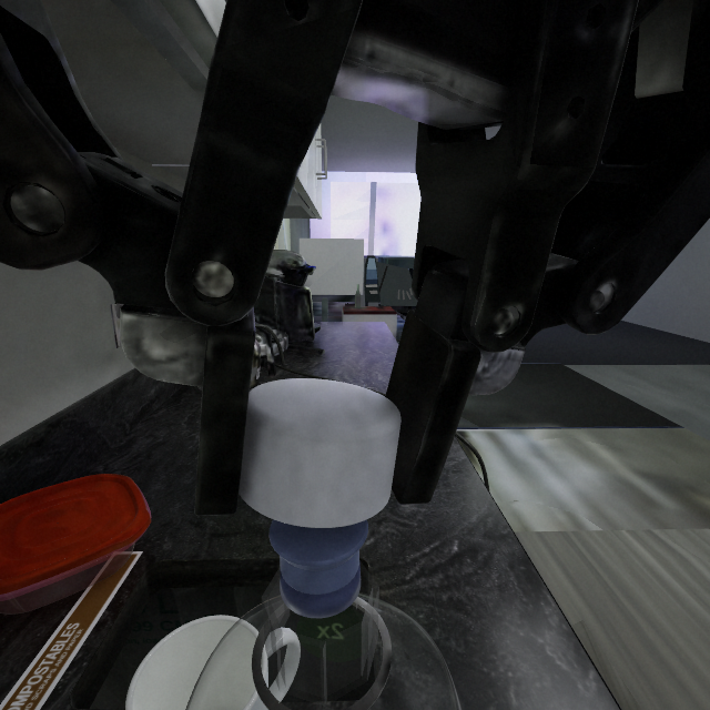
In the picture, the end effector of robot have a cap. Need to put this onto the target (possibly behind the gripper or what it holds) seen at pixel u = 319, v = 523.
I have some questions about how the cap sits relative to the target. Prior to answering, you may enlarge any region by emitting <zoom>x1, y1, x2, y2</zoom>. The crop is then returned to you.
<zoom>170, 350, 450, 630</zoom>
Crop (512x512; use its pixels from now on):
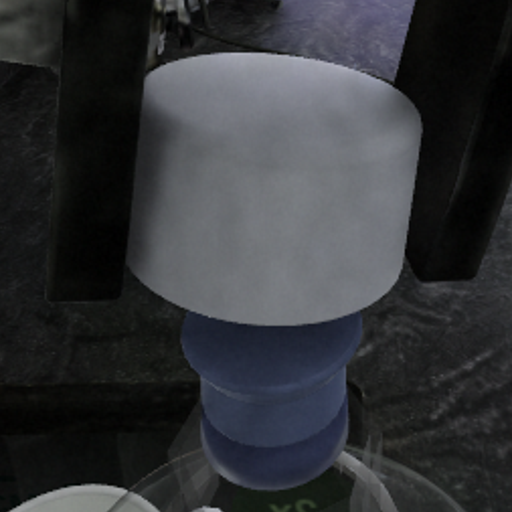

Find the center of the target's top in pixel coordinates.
(272, 317)

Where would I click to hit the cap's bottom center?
(264, 237)

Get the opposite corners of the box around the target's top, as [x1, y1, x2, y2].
[180, 264, 362, 386]

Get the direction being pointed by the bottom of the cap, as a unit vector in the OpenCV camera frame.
[-0.13, 0.97, 0.20]

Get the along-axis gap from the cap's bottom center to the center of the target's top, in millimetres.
9

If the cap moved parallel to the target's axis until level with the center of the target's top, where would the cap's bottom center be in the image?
(265, 305)

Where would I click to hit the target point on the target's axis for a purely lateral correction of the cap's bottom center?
(271, 248)

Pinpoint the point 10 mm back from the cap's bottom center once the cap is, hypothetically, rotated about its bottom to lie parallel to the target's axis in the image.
(262, 158)

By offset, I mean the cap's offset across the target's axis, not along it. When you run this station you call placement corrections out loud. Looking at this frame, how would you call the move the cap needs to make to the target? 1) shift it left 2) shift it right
2

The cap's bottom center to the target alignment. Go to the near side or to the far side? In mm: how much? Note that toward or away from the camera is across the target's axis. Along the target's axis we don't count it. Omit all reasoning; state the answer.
2 mm to the near side

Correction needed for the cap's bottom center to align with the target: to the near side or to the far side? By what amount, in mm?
2 mm to the near side

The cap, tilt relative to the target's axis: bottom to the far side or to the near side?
Near side

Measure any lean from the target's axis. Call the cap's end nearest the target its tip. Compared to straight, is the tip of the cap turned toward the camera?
Yes

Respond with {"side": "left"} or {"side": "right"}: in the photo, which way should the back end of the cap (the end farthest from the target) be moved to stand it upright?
{"side": "left"}

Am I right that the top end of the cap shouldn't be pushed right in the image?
Yes
